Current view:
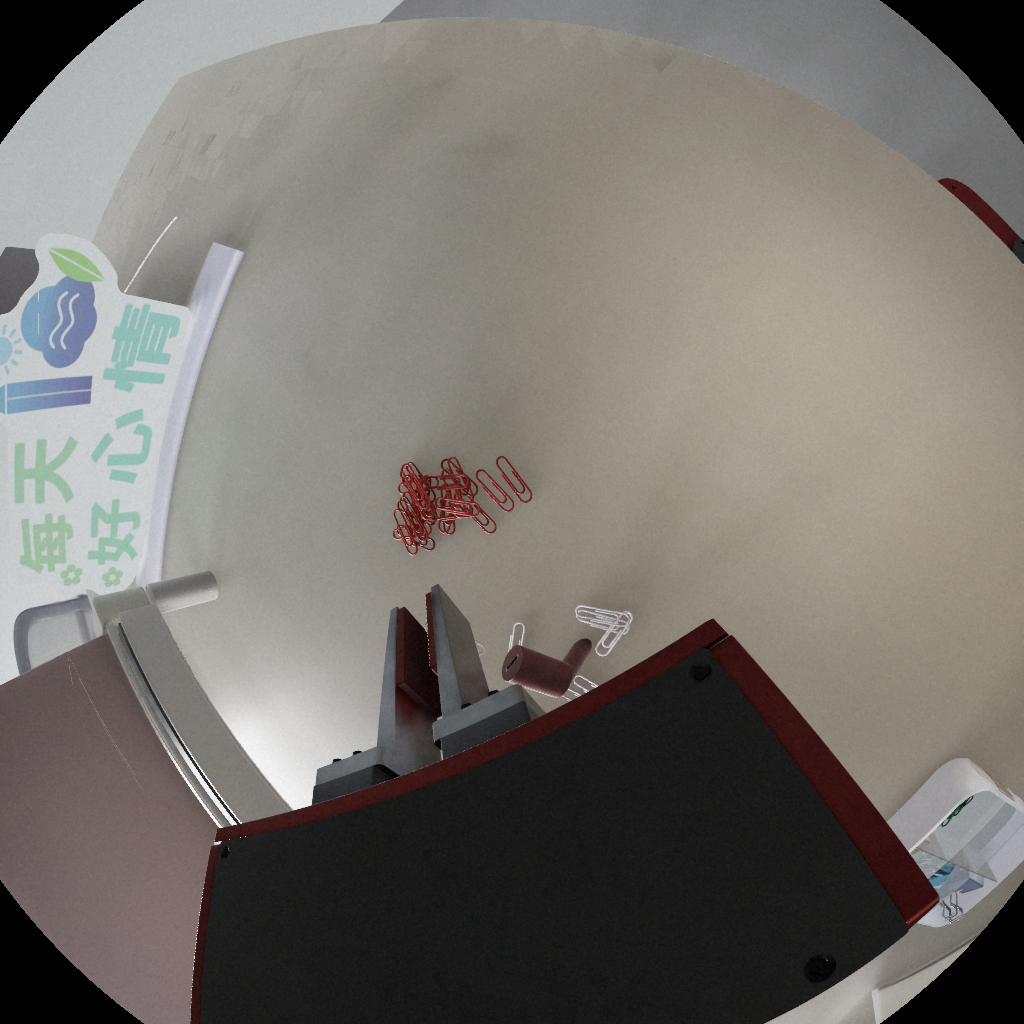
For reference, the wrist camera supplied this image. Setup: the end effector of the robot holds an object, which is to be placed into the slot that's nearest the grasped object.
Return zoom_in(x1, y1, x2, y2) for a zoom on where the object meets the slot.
zoom_in(440, 610, 540, 710)
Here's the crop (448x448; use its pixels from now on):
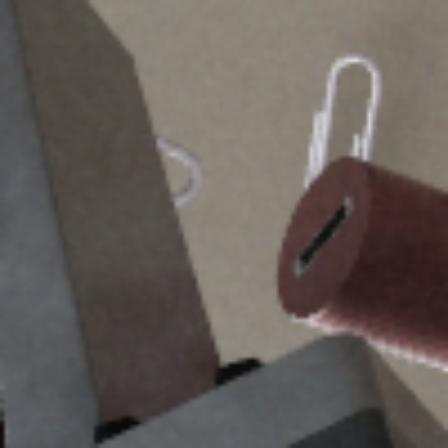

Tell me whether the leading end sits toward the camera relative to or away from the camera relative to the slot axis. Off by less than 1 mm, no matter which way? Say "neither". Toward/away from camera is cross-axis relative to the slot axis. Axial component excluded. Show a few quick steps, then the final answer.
Leading end at (196, 192), slot at (322, 237)
Gap along the axis ≈ 14.3 mm
Pushed straight in, it lands at (321, 239)
Its miss has a component of 0.5 px away from the camera
Scale that way ≈ 4.34 px/mm
Offset = 0.5 / 4.34 = 0.1 mm
=> neither

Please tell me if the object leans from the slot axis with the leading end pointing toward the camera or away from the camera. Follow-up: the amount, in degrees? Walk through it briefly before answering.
Leading end at (196, 192)
10 mm back along its center line: (112, 153)
If it were straight, that would be at (106, 157)
The difference has a component of 3.8 px toward the camera
At about 3.45 px/mm, that's 3.8 / 3.45 = 1.1 mm
Its tail end leans asin(1.1 / 10) = 6° that way, so its leading end points away from the camera
=> 6 degrees away

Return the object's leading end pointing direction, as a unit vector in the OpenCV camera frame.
[0.77, 0.51, 0.38]
